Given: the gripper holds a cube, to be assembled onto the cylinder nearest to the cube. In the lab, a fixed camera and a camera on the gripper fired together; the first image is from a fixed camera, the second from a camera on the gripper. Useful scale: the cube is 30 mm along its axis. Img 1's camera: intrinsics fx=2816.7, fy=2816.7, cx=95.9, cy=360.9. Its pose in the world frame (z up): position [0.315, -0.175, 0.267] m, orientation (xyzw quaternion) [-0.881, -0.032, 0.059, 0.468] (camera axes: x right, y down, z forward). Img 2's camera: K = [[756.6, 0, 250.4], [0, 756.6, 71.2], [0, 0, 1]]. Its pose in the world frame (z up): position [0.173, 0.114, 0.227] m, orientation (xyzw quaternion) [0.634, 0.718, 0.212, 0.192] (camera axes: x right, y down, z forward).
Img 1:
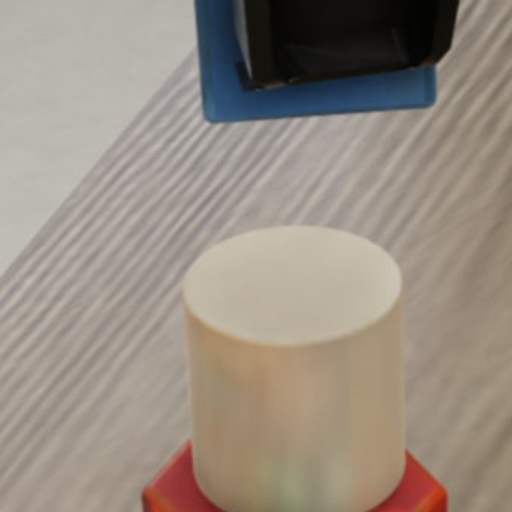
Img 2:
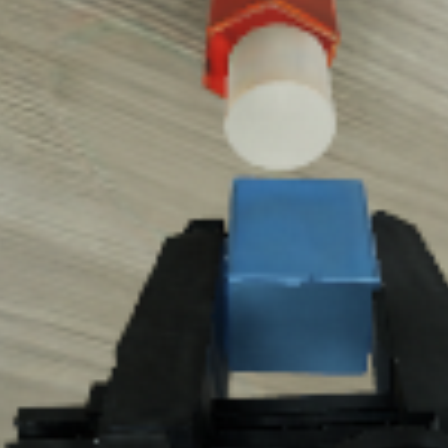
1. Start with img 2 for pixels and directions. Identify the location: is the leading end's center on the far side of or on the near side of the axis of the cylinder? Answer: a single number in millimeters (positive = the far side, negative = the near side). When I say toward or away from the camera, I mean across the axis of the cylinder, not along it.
4.3

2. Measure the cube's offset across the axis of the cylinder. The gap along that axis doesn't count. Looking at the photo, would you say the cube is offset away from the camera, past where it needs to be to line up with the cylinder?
Yes

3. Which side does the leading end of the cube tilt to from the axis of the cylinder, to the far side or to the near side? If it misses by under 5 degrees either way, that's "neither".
neither

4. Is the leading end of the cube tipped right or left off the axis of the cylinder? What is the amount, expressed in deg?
1 degree right

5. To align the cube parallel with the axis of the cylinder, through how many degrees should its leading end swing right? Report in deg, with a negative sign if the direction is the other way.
-1

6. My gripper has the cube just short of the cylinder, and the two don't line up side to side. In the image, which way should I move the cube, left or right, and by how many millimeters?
Left, 2.4 mm

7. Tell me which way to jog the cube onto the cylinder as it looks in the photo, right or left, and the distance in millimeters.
Left, 2.4 millimeters
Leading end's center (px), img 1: [314, 61]
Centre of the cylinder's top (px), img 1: [291, 281]
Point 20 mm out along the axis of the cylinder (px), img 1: [286, 147]
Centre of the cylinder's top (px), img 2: [280, 128]
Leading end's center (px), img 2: [295, 223]
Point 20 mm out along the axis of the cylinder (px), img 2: [282, 179]
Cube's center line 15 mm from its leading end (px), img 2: [297, 273]
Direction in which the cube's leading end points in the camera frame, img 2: [0.02, -0.54, 0.84]
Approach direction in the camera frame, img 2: [0.01, -0.55, 0.84]
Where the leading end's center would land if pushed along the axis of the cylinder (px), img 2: [290, 140]
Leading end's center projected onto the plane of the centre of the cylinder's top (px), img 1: [321, 267]
